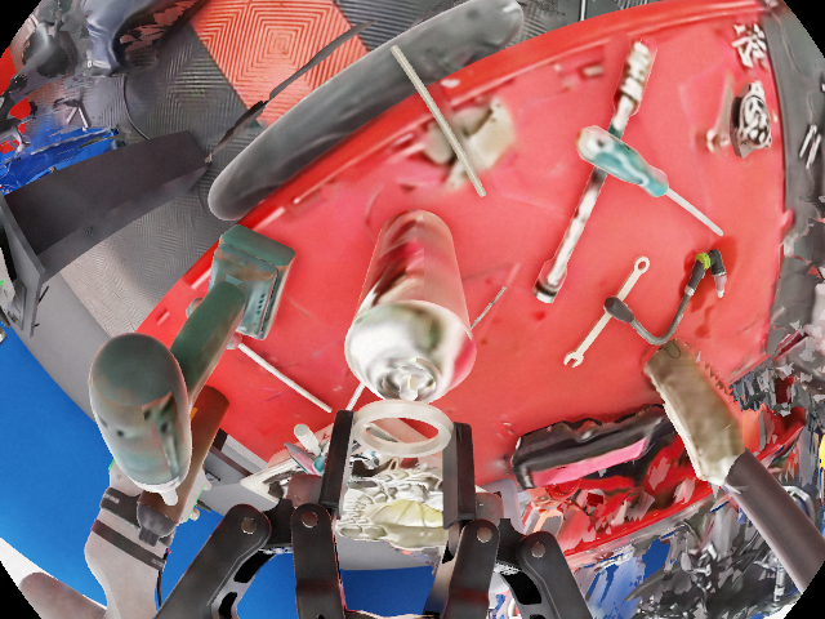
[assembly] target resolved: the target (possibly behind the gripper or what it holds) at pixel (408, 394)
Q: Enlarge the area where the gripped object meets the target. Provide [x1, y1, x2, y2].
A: [350, 320, 510, 480]
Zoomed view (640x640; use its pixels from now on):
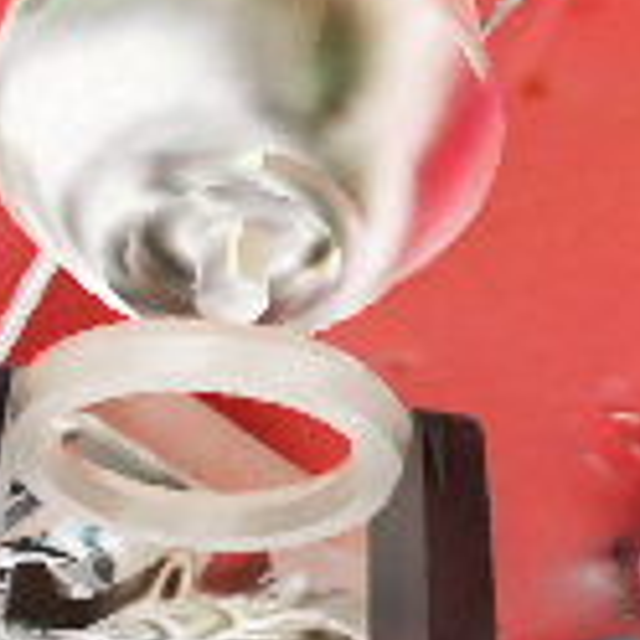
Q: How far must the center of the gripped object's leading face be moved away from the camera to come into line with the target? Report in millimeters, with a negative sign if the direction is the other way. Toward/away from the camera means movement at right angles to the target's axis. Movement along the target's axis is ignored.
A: 2
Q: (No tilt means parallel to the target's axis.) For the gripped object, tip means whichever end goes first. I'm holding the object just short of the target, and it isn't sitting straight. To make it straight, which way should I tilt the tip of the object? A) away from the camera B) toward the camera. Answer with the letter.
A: A
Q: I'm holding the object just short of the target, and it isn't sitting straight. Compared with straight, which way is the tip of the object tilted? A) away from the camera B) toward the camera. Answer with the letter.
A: B
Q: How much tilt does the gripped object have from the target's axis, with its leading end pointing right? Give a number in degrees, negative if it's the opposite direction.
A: 1
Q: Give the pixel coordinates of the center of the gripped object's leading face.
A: (206, 423)
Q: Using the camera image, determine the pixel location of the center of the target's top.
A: (231, 300)
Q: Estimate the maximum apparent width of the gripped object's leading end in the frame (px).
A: 405
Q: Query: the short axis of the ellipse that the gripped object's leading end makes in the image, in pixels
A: 194
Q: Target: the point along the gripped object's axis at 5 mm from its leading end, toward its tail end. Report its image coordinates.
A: (202, 467)
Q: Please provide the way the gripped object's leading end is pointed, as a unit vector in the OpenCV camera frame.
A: [0.05, -0.65, 0.76]
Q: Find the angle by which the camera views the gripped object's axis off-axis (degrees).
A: 61
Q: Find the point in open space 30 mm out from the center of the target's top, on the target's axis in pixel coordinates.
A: (220, 532)
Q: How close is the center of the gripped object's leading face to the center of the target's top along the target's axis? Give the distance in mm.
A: 19 mm
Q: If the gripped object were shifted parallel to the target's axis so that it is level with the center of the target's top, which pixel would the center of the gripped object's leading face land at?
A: (214, 284)
